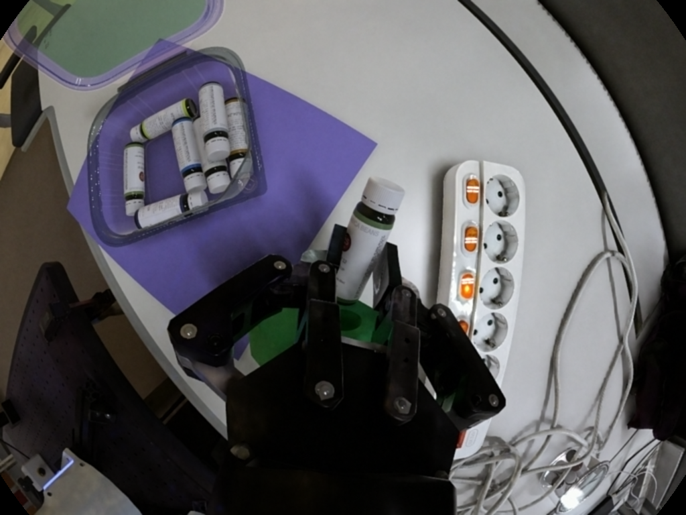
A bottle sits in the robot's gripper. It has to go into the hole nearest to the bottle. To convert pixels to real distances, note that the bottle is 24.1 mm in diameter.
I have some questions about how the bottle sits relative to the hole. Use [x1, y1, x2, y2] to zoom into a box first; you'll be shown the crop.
[250, 180, 450, 380]
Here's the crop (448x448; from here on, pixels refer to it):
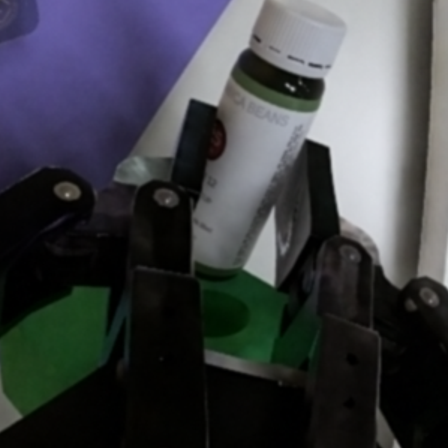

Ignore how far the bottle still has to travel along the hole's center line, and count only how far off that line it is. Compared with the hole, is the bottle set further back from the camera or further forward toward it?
Further back

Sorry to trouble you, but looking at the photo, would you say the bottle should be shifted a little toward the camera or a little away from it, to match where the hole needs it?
toward
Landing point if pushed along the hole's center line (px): (200, 292)
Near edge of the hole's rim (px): (204, 337)
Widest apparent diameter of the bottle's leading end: 77 px
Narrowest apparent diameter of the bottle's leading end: 45 px

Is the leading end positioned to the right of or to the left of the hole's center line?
Left

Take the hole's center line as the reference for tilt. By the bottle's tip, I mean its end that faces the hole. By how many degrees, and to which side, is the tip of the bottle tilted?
15° to the left

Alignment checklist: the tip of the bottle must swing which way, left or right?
right
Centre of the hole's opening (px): (206, 312)
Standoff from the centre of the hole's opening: 11.6 mm

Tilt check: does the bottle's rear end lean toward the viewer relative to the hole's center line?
Yes

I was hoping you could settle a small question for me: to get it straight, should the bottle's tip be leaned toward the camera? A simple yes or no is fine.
Yes
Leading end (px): (203, 258)
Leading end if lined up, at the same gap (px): (209, 277)
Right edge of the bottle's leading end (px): (239, 269)
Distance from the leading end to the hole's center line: 11.1 mm
